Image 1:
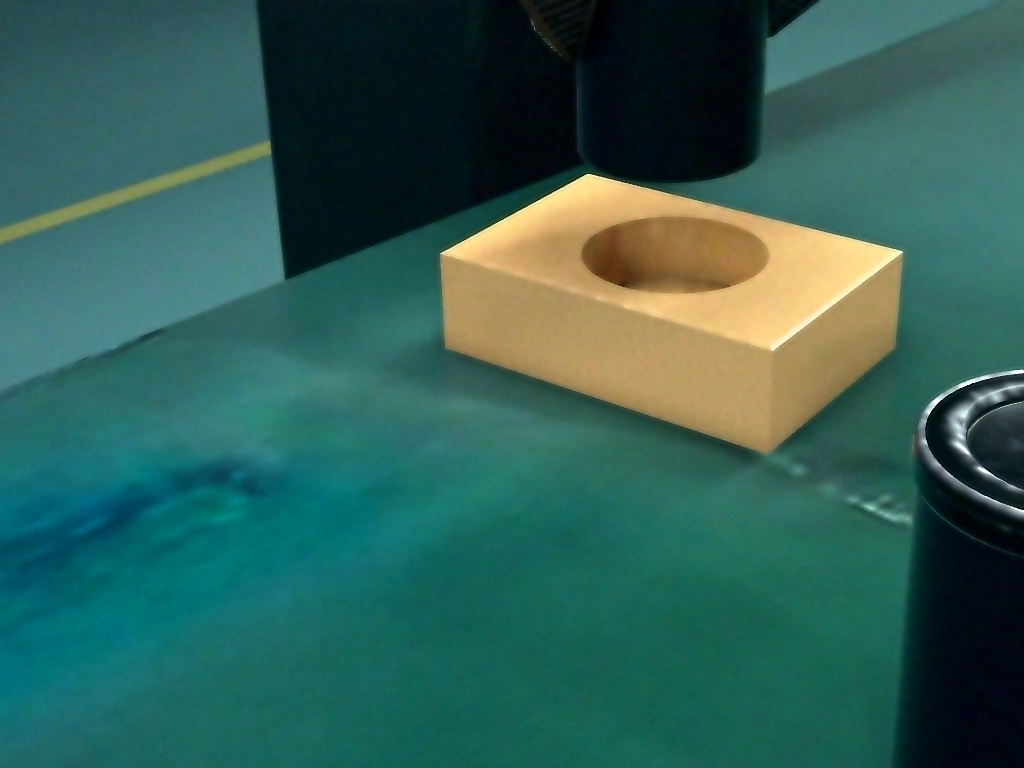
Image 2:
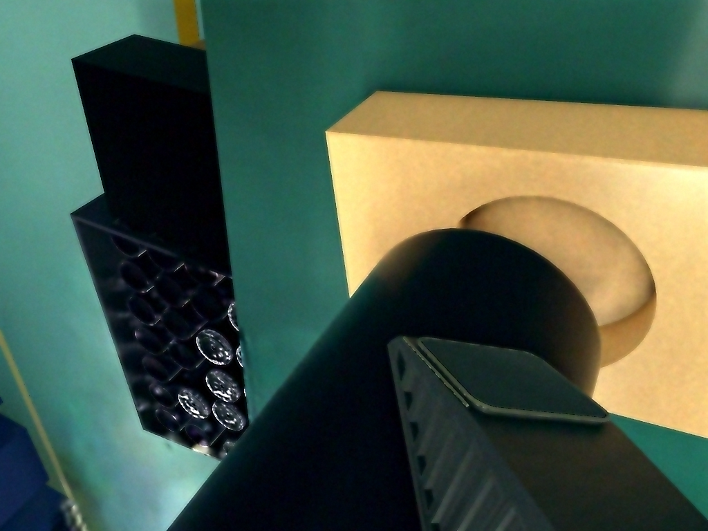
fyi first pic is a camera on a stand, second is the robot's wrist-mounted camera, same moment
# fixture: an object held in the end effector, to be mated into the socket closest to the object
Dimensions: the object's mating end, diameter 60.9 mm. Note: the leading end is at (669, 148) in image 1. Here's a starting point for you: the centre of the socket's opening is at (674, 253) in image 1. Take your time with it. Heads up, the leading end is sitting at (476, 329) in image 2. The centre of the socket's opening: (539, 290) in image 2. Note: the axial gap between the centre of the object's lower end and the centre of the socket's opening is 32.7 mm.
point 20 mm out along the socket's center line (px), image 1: (675, 197)
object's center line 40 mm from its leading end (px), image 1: (671, 31)
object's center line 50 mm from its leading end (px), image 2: (397, 483)
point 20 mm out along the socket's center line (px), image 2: (520, 332)
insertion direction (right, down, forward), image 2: [0.46, -0.54, 0.71]
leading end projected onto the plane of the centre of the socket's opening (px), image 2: (513, 261)
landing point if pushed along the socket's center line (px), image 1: (668, 239)
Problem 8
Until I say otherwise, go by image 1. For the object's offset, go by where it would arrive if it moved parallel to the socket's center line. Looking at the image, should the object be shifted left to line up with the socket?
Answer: No
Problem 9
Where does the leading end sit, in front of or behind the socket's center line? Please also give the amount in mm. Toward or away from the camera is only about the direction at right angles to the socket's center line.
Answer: behind, 11.7 mm
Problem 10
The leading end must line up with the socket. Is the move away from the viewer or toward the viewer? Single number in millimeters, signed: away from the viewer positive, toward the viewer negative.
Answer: -11.7
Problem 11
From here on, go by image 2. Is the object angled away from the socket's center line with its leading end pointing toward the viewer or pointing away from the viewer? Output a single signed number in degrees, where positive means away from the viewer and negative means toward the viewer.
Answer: 0
